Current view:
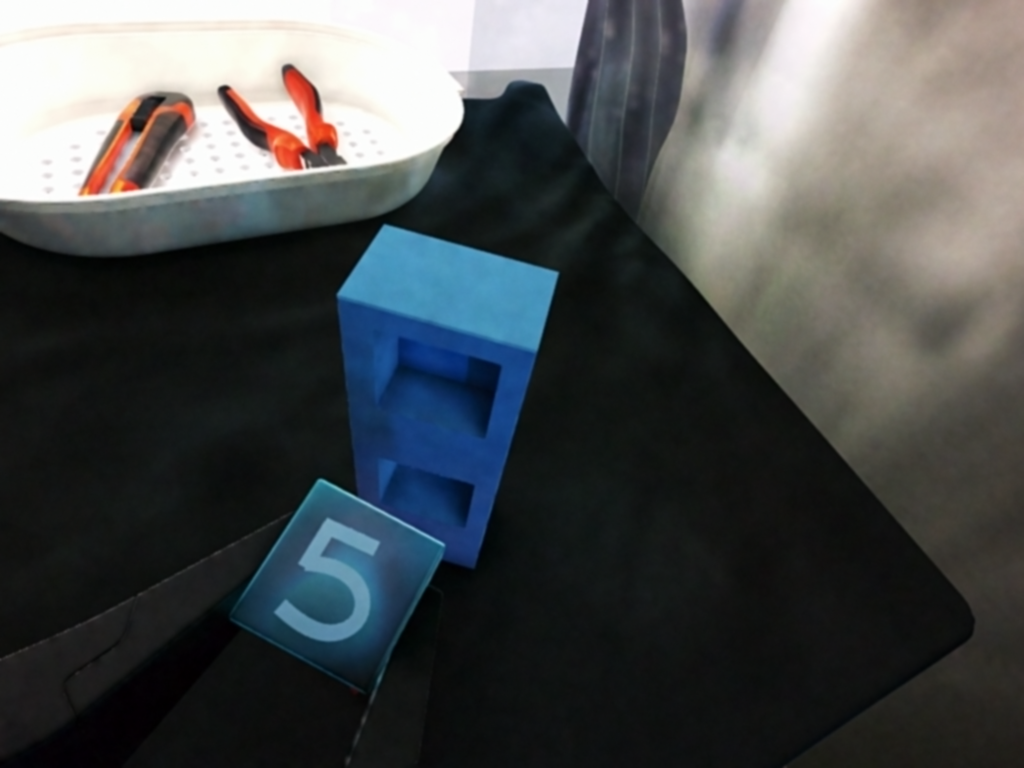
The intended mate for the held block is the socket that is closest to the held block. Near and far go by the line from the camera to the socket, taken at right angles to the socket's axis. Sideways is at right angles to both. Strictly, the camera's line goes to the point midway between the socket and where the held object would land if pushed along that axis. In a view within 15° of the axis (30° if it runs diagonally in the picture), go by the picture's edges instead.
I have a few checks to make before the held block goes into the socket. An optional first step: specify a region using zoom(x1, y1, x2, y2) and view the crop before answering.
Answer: zoom(80, 198, 650, 768)
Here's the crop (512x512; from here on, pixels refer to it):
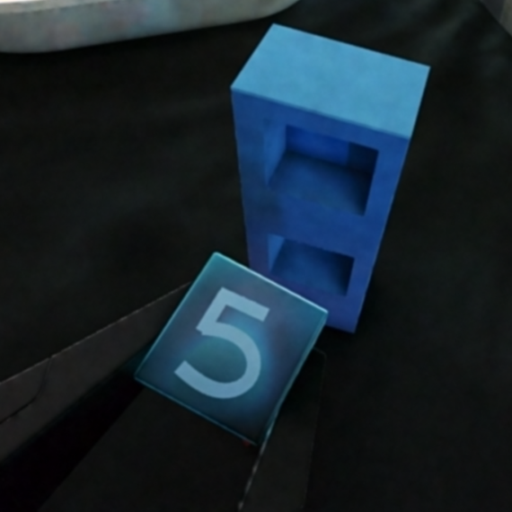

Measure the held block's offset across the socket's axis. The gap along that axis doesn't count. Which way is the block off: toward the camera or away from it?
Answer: Away from the camera, 6.5 mm.

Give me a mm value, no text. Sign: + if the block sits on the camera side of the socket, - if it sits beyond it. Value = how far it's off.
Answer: -6.5

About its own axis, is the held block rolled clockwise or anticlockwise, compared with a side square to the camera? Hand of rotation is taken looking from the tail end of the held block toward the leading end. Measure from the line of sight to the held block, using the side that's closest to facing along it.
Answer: Anticlockwise

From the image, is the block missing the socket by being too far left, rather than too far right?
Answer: No

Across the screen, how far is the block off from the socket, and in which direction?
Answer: 1.8 mm to the right

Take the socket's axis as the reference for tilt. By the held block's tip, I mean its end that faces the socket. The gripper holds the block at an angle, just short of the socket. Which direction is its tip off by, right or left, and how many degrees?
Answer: Right, 8 degrees

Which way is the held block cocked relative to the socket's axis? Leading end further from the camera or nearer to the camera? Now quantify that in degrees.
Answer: 18 deg nearer

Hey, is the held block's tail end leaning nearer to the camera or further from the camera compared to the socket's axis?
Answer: Further

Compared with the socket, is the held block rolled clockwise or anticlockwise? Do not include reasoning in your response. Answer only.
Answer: Clockwise

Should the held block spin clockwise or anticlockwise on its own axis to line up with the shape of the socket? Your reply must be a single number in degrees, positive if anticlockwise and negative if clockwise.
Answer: 5

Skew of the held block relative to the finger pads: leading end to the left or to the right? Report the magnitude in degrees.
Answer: 1 deg left

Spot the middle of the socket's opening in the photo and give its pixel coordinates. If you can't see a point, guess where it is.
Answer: (317, 171)

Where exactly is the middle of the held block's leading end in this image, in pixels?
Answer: (275, 290)

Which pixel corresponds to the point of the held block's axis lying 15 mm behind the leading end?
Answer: (243, 346)

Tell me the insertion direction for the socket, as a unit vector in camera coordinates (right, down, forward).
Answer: [0.22, -0.73, 0.65]

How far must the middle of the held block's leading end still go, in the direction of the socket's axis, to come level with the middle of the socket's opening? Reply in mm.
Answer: 35.5 mm

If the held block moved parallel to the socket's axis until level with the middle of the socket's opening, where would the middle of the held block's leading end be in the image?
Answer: (318, 185)

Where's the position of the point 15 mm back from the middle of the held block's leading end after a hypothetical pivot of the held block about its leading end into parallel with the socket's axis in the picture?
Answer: (252, 346)
